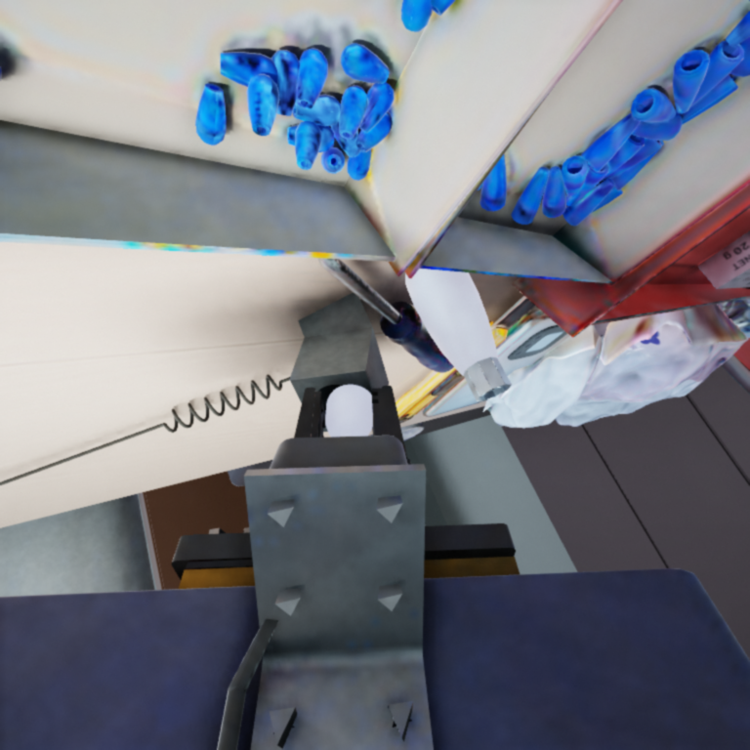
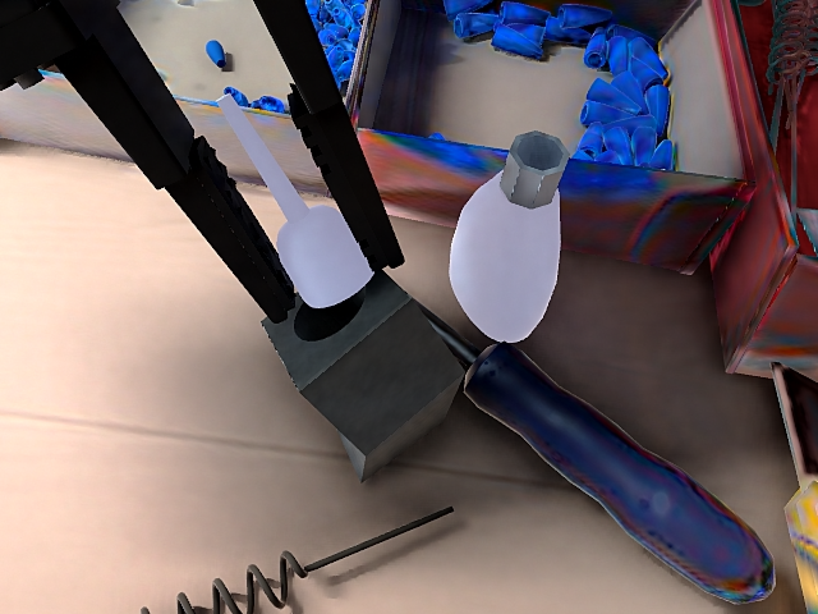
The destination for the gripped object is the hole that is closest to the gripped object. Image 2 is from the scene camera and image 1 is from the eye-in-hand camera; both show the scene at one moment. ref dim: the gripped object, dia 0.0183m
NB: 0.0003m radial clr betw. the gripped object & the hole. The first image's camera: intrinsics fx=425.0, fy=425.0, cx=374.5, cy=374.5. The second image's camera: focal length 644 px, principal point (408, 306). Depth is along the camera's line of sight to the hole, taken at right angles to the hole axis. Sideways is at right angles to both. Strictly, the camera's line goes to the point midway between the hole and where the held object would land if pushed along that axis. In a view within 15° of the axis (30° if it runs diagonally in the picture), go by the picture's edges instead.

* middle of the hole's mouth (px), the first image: (339, 402)
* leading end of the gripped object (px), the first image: (351, 403)
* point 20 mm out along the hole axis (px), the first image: (330, 442)
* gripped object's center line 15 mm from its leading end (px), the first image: (348, 429)
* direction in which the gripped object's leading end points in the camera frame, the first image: [0.01, -0.55, 0.84]
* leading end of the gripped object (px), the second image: (341, 281)
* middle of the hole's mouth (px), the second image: (329, 307)
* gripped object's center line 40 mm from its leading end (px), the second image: (238, 121)
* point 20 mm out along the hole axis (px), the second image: (275, 244)
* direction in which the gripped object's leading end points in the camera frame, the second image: [0.44, 0.75, 0.50]
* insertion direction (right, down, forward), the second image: [0.47, 0.64, 0.61]
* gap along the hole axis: 0.0025 m
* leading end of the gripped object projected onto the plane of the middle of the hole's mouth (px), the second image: (347, 289)
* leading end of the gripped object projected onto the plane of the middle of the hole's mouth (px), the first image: (352, 398)
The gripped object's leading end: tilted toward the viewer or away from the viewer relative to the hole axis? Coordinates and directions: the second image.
toward
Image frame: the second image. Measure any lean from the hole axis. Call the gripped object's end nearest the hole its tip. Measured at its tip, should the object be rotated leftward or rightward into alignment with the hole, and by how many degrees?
Rightward, 6°
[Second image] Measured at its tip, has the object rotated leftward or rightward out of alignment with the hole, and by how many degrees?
Leftward, 6°
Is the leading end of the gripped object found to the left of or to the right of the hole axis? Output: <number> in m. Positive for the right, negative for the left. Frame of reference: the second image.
0.0056
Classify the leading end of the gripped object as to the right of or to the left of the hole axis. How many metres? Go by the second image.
right, 0.0056 m
